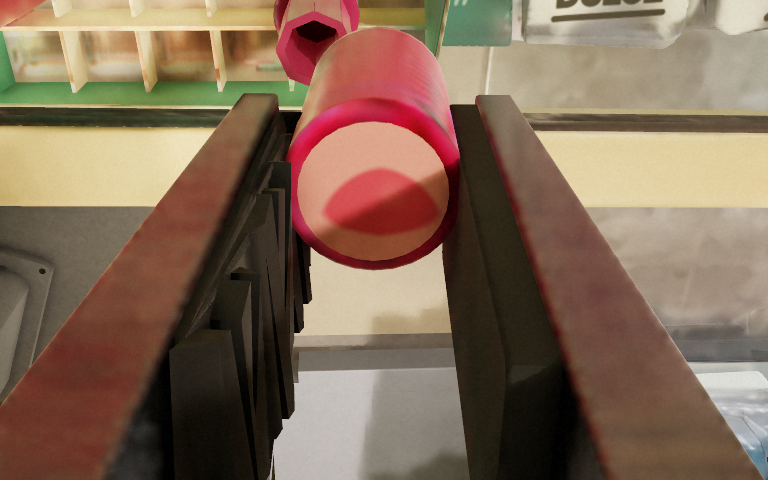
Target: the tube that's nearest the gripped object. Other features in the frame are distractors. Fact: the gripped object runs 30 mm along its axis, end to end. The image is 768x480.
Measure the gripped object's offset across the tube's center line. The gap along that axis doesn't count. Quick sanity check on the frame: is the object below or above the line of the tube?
Above
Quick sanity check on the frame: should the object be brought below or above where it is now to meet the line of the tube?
Below
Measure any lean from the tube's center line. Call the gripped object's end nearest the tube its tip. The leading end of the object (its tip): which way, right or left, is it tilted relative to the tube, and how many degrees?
Right, 4°
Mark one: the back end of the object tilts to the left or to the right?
left
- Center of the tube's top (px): (315, 50)
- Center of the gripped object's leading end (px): (378, 94)
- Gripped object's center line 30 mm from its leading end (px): (373, 193)
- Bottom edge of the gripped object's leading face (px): (378, 157)
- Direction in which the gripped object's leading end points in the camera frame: [0.01, -0.47, 0.88]
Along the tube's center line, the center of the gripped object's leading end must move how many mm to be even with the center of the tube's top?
Can't tell exactly from nearly end-on: about 30 to 44 mm. A look from the side would settle it.
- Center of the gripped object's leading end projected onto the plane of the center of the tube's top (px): (365, 32)
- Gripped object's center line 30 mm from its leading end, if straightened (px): (398, 192)
